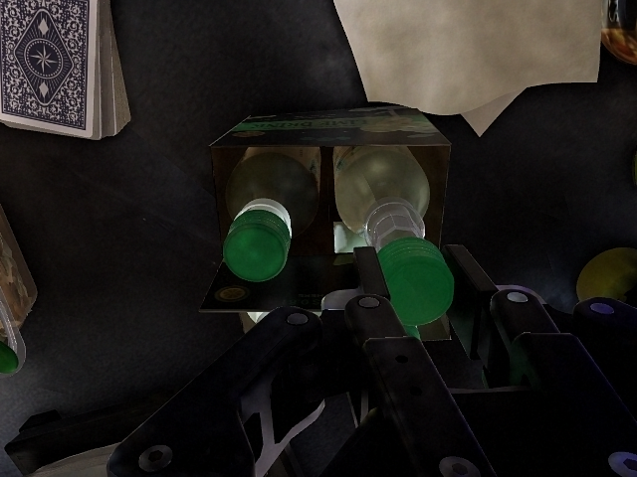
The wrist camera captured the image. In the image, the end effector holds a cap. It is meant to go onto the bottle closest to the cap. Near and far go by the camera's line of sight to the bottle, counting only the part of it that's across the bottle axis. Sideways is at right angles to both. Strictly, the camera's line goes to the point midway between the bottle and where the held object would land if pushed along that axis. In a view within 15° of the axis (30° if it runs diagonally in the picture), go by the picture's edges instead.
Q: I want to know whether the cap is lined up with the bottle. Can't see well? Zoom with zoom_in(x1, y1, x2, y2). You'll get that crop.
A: zoom_in(330, 190, 470, 330)
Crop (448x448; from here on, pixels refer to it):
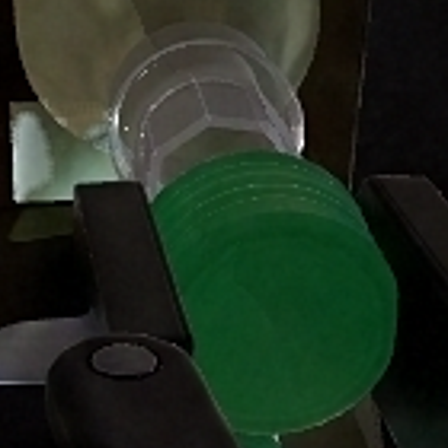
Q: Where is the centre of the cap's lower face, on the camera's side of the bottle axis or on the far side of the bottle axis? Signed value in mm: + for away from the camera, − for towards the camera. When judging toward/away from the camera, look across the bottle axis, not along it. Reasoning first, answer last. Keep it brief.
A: Leading end at [245, 252], bottle at [224, 190]
Gap along the axis ≈ 20.9 mm
Pushed straight on, it lands at [218, 175]
Its miss has a component of 16.2 px towards the camera
Scale that way ≈ 7.52 px/mm
Offset = 16.2 / 7.52 = 2.2 mm
So: -2.2
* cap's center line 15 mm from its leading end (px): [271, 318]
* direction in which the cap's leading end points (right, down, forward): [-0.01, -0.38, 0.92]
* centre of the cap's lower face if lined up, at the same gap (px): [251, 268]
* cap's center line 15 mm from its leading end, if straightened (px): [268, 318]
